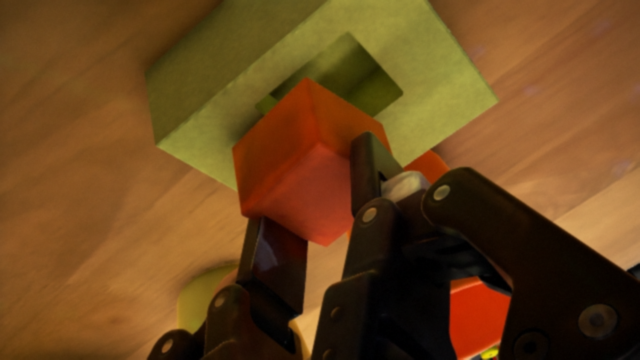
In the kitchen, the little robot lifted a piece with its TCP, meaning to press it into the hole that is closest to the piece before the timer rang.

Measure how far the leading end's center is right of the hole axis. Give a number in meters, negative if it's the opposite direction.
-0.0119

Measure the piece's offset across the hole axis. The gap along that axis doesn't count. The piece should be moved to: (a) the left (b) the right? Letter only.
b

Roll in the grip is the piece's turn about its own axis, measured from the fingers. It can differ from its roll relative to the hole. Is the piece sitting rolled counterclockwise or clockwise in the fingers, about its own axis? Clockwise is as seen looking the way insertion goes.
counterclockwise

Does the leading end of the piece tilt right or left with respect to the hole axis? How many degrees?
right, 6.1°

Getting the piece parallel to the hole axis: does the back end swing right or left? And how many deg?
right, 6.1°

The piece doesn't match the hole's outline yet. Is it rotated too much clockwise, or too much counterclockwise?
It's rotated too much counterclockwise.

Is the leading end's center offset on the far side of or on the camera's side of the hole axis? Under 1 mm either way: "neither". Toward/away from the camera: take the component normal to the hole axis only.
far side

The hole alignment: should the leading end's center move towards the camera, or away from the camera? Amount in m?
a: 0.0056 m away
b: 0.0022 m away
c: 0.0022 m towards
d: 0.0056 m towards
d

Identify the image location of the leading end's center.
(308, 135)

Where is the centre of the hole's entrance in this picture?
(332, 99)

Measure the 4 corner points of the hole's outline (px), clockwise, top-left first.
(252, 106), (347, 29), (406, 93), (320, 156)

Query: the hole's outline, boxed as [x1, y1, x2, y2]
[252, 29, 406, 156]

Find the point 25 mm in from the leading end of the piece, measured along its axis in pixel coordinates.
(321, 194)

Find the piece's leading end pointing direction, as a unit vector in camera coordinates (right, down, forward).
[-0.18, -0.77, 0.62]

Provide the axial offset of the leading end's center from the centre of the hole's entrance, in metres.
0.0051 m

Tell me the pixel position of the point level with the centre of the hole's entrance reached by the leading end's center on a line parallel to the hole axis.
(304, 124)

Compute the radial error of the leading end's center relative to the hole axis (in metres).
0.0132 m
